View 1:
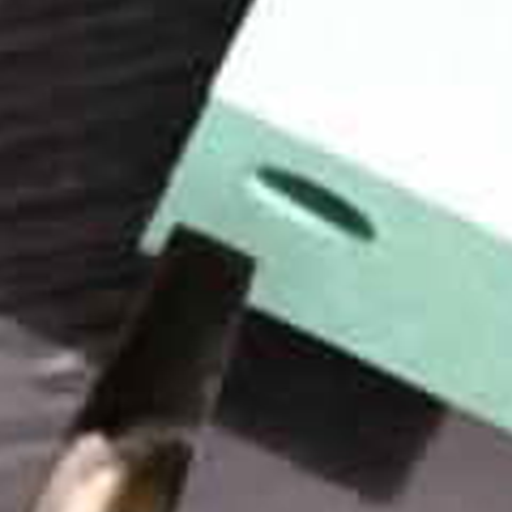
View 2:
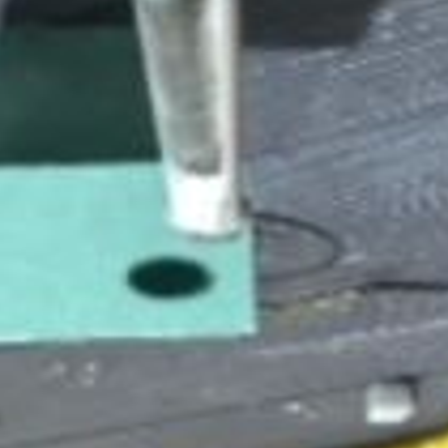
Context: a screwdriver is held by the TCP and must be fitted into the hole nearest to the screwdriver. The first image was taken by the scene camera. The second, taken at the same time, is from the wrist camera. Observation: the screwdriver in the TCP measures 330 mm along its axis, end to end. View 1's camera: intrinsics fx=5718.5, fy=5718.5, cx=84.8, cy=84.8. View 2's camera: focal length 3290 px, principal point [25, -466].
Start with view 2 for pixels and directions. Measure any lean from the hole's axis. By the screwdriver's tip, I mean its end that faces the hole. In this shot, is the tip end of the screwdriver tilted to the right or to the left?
It's tilted to the right.

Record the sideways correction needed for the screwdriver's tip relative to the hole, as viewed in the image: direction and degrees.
Left, 3.4°

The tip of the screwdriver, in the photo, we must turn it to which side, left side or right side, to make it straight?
left

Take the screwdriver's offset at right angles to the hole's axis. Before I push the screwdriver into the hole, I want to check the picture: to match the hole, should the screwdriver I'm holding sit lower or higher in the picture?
lower

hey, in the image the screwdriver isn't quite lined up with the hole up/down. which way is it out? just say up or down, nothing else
up

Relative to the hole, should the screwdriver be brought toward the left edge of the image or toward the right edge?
It should be brought toward the left edge.

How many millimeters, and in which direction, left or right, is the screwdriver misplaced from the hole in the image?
4.2 mm, right

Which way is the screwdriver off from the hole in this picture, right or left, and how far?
Right, 4.2 mm

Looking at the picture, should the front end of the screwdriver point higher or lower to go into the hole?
higher

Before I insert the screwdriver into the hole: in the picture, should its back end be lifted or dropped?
Dropped

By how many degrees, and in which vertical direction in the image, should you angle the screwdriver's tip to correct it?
5.9° up
